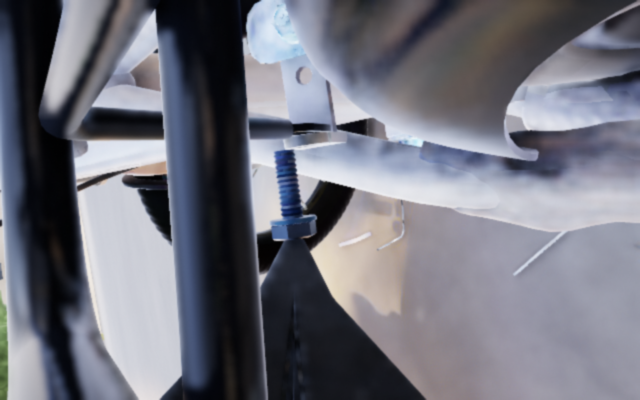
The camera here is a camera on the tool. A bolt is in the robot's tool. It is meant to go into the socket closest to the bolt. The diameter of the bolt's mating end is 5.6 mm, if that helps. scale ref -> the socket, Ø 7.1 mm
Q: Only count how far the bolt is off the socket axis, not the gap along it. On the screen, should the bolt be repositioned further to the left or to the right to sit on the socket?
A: It should be repositioned further to the right.
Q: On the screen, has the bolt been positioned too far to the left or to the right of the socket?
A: It has been positioned too far to the left.
